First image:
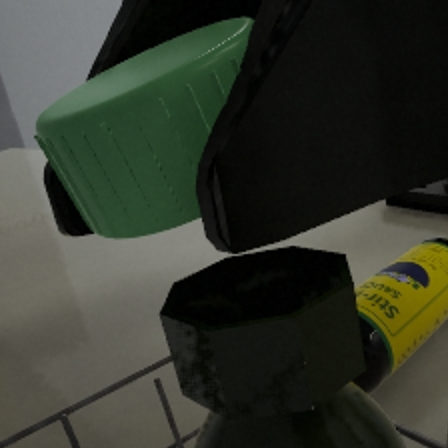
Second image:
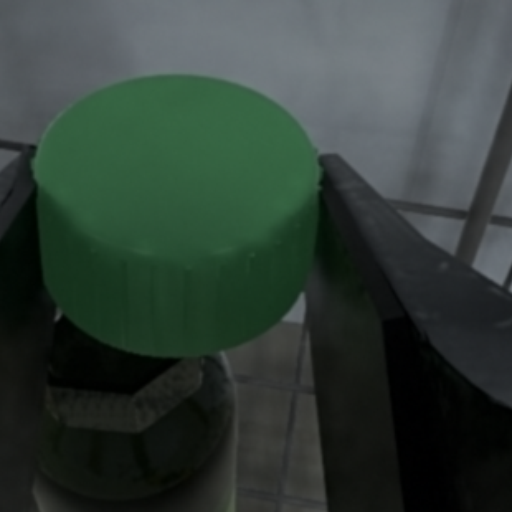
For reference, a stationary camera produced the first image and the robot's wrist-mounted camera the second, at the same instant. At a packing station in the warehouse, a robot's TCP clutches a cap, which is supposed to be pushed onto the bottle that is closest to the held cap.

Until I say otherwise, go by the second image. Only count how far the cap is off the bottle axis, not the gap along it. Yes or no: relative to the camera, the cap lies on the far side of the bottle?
No
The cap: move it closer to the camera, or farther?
Farther
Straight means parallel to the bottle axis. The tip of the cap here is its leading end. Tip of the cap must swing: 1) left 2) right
2
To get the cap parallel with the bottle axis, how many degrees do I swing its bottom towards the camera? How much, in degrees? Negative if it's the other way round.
-13
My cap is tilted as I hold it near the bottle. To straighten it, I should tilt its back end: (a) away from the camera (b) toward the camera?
b
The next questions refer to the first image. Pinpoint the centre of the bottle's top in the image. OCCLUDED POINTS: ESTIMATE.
[254, 281]
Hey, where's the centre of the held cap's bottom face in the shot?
[193, 175]
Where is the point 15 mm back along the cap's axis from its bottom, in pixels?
[151, 86]
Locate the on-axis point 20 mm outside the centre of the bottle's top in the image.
[228, 155]
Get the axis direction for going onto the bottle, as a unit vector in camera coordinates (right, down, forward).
[0.20, 0.90, 0.38]
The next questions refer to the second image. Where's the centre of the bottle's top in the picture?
[109, 300]
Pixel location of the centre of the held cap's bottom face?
[176, 252]
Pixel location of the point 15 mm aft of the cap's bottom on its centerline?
[177, 169]
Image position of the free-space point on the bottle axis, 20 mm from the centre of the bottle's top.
[96, 229]
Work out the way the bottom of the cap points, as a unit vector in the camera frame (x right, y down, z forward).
[-0.03, 0.77, 0.64]
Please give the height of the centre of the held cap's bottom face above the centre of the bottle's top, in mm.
16.5 mm
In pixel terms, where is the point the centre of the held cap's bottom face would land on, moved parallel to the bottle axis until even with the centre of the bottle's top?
[180, 309]
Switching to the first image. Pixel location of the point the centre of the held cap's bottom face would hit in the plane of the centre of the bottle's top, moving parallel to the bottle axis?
[215, 270]
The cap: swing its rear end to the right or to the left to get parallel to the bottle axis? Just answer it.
Right
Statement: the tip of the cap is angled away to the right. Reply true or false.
true
